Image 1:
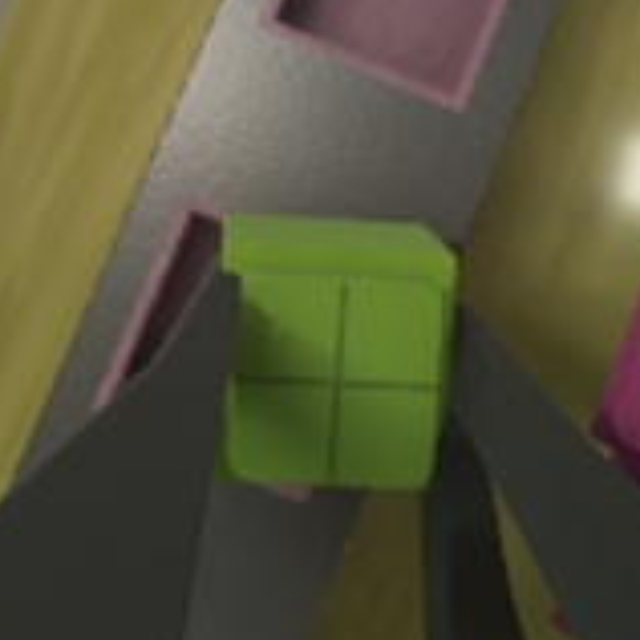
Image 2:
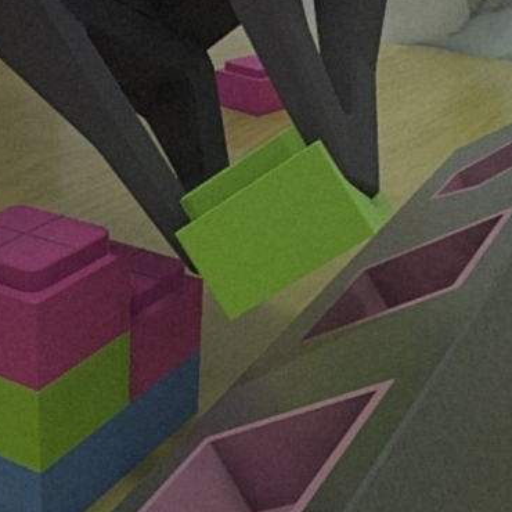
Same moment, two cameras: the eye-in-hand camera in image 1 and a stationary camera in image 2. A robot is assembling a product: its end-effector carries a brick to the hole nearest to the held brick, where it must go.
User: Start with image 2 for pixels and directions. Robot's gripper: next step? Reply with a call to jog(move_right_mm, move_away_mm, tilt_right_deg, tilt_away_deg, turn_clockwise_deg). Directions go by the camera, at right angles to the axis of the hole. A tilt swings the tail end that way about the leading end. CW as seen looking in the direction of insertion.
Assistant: jog(13.3, 5.1, 2, -6, 19)

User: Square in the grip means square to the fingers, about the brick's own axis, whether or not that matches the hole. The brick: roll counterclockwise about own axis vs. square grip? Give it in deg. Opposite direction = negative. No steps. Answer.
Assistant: 8.8

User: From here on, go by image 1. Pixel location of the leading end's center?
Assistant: [318, 319]

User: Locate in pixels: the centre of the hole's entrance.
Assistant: [243, 345]

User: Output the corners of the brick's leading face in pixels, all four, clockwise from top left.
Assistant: [225, 212], [425, 225], [411, 425], [210, 416]

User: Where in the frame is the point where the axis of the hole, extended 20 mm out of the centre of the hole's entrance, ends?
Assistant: [237, 381]

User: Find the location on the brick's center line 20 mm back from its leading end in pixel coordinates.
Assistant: [333, 370]

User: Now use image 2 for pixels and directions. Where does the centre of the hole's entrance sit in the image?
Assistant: [403, 276]

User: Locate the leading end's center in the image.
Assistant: [316, 262]

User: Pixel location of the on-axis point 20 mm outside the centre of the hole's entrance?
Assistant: [353, 190]

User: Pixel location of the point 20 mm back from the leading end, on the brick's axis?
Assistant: [261, 176]

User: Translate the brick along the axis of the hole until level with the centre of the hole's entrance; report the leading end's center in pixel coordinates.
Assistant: [346, 315]

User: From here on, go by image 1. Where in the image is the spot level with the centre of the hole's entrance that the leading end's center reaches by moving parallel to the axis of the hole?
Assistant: [315, 303]

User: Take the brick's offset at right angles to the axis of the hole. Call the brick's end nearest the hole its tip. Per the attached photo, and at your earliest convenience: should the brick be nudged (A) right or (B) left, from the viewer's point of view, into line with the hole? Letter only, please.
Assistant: B

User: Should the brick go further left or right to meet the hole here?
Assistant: left

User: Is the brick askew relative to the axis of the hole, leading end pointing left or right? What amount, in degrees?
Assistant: left, 3.1°
